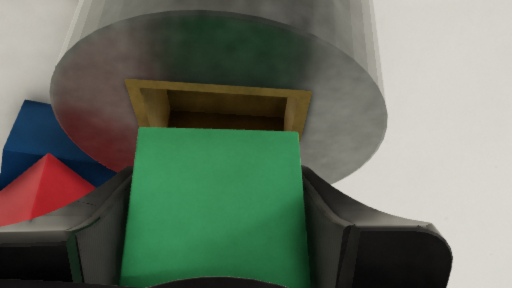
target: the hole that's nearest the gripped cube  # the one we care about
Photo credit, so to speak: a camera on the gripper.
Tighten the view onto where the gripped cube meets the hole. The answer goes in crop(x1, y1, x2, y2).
crop(90, 8, 370, 288)
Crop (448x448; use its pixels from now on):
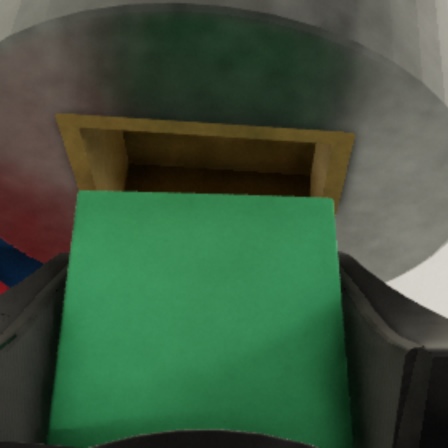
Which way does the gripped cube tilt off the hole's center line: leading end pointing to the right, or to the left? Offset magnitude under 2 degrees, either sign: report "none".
Left
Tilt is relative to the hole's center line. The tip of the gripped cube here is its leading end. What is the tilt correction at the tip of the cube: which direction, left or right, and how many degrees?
Right, 4°
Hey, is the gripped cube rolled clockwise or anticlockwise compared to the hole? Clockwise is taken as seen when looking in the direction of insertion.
Clockwise
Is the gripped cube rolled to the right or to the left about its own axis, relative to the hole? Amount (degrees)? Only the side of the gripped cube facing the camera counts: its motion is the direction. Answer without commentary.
3 degrees right
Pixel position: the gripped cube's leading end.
x=205, y=252
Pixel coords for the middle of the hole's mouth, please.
x=208, y=203
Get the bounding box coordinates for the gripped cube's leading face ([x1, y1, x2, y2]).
[77, 187, 333, 301]
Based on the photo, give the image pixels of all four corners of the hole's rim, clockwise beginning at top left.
x=78, y=127, x=332, y=144, x=308, y=262, x=113, y=250
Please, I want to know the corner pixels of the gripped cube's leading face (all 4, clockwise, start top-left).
x=77, y=187, x=333, y=195, x=300, y=301, x=103, y=297
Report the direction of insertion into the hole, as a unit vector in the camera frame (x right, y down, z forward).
[0.05, -0.85, 0.52]
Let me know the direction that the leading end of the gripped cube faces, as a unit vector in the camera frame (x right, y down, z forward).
[-0.02, -0.86, 0.51]
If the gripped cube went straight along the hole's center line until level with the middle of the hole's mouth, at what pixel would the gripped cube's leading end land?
x=210, y=202
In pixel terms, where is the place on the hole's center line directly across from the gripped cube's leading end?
x=203, y=253
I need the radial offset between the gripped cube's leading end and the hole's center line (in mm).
0.6
